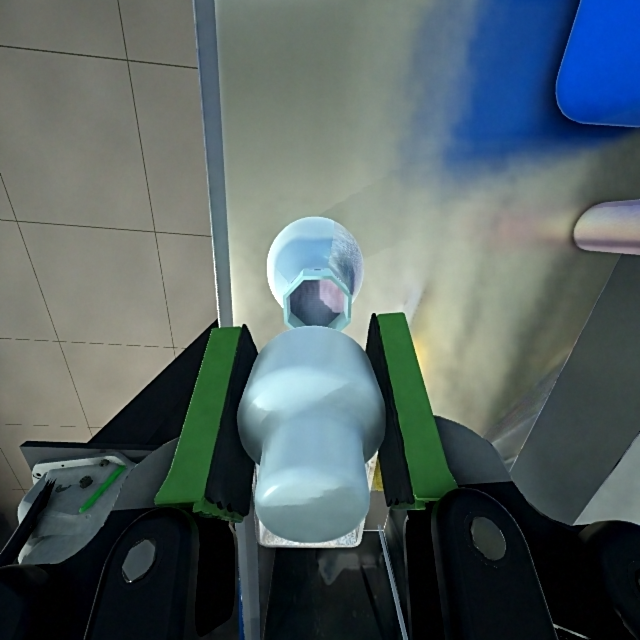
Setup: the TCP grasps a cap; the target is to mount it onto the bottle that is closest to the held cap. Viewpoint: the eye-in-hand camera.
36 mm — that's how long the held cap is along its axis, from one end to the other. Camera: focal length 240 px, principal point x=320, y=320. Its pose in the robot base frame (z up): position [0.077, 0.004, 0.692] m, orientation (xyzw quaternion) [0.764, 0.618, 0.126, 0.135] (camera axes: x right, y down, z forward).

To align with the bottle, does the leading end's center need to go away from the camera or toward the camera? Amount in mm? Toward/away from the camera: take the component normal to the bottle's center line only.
10.5 mm toward
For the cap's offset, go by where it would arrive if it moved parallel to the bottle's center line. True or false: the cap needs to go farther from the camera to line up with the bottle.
False
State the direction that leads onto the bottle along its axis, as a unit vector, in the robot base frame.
[0.00, 0.00, -1.00]
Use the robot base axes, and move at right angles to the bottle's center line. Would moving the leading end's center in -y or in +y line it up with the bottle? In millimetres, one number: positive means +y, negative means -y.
4.0
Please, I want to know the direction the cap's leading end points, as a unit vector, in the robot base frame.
[-0.02, 0.00, -1.00]
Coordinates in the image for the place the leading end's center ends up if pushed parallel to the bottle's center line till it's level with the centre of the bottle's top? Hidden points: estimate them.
x=312, y=333
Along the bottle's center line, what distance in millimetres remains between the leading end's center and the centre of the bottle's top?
30.9 mm
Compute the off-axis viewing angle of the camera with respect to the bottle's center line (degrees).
19
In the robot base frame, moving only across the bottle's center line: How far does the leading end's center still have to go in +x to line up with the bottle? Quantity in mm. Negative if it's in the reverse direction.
-9.9
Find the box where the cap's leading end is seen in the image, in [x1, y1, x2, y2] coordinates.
[254, 323, 370, 421]
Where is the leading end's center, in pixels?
x=312, y=377
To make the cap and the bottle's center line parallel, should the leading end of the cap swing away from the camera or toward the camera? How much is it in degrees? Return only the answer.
1° away
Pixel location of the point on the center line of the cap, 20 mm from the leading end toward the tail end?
x=312, y=431
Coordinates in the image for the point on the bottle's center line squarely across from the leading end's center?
x=319, y=345
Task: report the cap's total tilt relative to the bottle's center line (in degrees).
1
